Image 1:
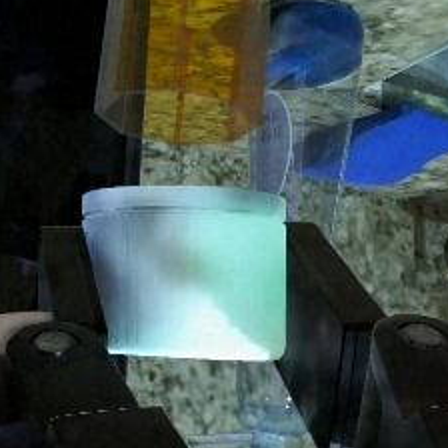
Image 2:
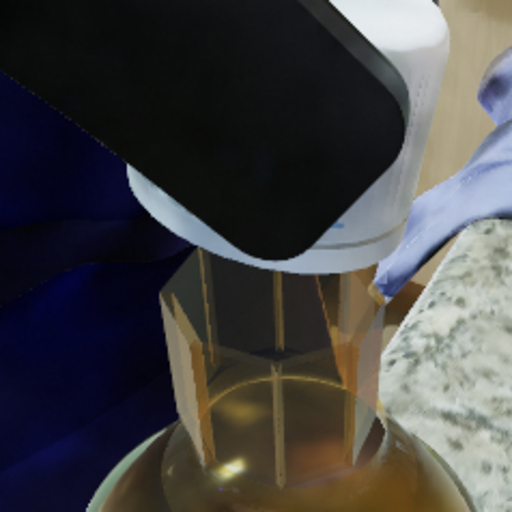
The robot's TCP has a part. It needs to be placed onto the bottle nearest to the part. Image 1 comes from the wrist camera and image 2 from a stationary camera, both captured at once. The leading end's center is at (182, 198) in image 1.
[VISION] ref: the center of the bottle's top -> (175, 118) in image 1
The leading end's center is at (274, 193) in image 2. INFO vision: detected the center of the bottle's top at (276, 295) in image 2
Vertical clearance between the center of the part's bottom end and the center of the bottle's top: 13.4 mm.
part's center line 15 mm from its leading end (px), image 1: (179, 293)
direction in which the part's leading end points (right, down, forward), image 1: [0.05, -0.99, 0.14]
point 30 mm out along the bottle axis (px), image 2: (268, 67)
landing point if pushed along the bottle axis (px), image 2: (277, 283)
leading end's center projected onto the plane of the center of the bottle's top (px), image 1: (190, 119)

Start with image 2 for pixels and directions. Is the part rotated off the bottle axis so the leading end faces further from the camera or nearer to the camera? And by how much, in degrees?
4 deg nearer

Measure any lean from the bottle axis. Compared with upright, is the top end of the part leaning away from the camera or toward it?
away

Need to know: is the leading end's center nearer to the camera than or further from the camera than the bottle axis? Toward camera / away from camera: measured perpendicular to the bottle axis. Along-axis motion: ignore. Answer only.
further

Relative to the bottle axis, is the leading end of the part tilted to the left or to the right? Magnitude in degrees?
9 deg left

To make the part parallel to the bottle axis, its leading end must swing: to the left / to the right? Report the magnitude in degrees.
9 deg right
